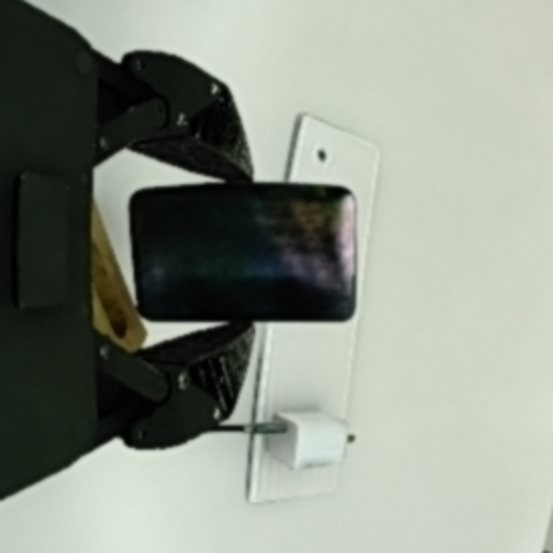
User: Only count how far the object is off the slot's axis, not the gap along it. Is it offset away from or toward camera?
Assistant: Away
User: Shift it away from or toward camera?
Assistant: Toward
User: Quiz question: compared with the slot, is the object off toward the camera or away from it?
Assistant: Away from it
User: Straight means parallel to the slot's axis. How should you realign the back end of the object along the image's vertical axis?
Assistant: Tilt it up
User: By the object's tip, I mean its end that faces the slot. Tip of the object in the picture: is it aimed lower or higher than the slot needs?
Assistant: higher
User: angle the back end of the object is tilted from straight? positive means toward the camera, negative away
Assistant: +11.8°
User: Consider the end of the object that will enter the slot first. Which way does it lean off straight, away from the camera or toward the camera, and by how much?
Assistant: Away from the camera, 11.8°
